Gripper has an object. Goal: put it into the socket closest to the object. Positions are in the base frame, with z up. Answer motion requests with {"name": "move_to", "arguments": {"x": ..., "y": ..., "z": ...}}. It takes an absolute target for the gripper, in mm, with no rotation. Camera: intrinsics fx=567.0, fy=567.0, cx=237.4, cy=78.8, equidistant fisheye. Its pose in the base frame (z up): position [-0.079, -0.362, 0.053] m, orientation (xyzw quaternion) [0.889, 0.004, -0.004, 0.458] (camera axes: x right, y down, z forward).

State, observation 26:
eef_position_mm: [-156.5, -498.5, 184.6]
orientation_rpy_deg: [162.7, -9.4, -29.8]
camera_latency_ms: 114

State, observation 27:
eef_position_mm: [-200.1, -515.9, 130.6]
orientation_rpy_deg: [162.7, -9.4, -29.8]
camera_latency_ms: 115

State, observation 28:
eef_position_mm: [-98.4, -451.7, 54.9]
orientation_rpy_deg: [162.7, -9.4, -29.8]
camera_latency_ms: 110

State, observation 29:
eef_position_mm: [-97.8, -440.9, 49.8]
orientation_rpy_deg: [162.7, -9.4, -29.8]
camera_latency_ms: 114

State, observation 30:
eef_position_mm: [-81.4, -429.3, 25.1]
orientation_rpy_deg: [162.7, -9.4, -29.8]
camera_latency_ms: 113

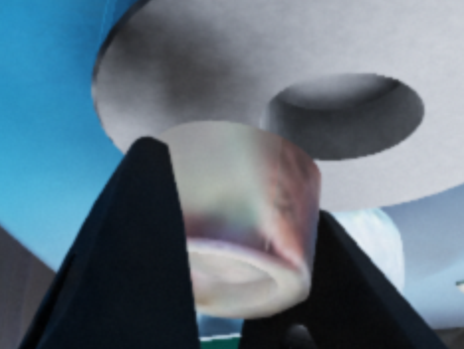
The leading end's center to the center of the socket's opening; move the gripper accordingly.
{"name": "move_to", "arguments": {"x": -67.0, "y": -430.3, "z": 16.8}}

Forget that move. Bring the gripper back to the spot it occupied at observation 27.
{"name": "move_to", "arguments": {"x": -200.1, "y": -515.9, "z": 130.6}}

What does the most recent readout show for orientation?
[162.7, -9.4, -29.8]
